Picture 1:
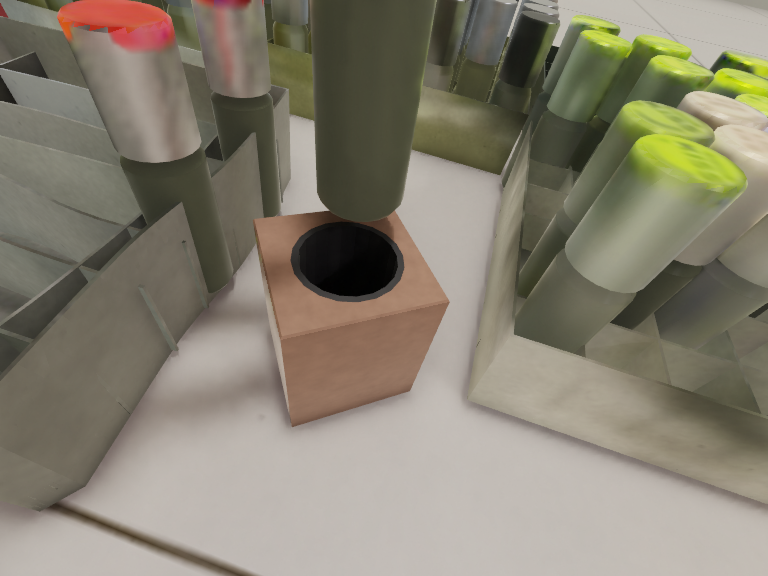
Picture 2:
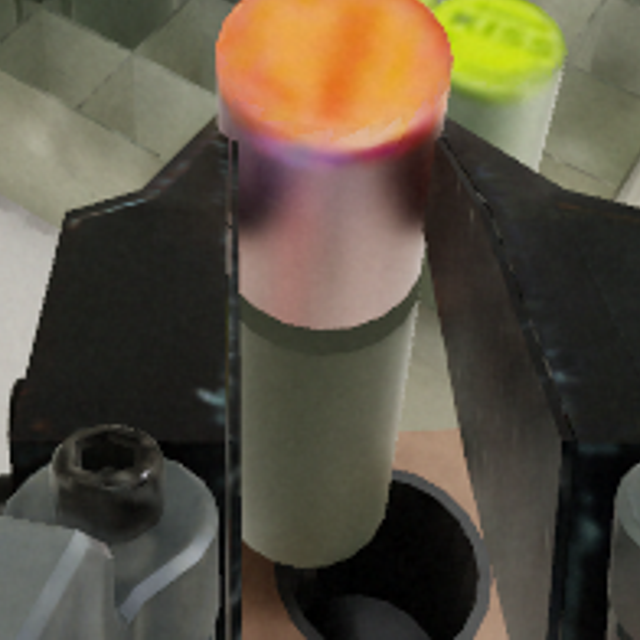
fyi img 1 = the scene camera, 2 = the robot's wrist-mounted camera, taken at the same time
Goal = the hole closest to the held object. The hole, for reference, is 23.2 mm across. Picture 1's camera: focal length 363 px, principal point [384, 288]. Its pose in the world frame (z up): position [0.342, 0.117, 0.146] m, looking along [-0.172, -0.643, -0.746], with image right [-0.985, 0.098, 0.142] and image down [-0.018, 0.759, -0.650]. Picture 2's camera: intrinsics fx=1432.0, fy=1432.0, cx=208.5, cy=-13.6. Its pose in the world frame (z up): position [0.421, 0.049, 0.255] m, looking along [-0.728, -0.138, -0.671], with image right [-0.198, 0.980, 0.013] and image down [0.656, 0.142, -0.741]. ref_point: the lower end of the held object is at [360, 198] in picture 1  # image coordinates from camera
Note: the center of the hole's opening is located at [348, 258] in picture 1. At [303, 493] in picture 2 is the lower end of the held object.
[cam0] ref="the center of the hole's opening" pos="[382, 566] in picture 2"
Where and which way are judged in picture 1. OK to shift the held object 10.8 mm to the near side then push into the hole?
No. Tilt the held object's upper end 2° right, pivoting on its lower end. Then make that move, and slide it straight in.

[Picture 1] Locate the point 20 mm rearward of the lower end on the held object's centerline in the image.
[365, 111]

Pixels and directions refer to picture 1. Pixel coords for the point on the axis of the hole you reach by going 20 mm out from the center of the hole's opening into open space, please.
[356, 184]

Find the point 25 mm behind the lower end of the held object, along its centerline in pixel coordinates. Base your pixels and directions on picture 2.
[311, 383]

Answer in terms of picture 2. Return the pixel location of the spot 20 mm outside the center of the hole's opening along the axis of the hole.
[399, 482]

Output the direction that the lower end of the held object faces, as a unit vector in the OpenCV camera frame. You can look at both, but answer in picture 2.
[0.01, 0.72, 0.69]

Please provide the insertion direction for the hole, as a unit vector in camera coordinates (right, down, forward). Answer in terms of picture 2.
[-0.01, 0.74, 0.67]

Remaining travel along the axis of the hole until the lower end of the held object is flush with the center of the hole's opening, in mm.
9.2 mm

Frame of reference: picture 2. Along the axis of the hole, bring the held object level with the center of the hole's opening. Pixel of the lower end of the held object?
[299, 530]

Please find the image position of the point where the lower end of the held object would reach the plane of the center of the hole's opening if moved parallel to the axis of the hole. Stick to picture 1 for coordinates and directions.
[356, 228]
